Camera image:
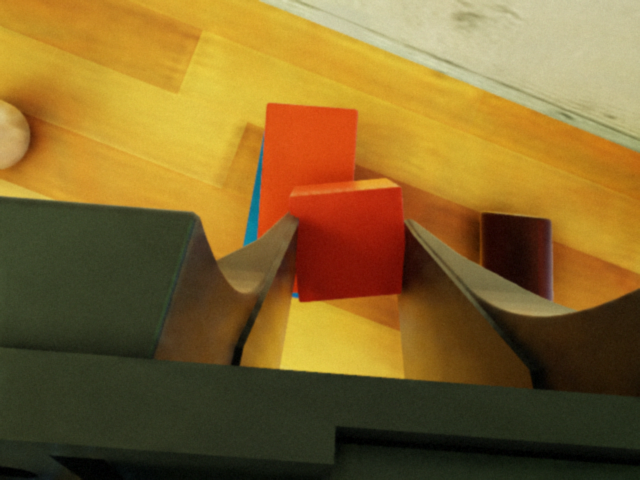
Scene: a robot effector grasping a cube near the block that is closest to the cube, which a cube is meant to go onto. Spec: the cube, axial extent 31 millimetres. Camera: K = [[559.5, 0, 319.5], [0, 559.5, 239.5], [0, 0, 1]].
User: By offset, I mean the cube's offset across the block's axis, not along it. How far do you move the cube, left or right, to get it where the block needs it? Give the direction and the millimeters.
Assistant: 12 mm left
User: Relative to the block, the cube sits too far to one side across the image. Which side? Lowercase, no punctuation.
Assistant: right
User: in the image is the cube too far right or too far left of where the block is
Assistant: too far right
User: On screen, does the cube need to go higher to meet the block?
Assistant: Yes
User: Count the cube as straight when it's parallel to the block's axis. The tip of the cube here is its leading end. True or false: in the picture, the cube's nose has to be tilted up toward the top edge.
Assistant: False
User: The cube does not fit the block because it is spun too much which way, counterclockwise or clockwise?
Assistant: counterclockwise
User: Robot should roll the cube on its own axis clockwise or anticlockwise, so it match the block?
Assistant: clockwise
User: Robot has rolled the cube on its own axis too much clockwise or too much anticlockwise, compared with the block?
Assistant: anticlockwise
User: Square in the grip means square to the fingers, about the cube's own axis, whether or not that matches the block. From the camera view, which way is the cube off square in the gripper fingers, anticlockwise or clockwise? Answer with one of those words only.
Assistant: anticlockwise
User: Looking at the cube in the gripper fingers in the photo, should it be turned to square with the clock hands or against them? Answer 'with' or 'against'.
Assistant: with
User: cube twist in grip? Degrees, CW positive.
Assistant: -10°
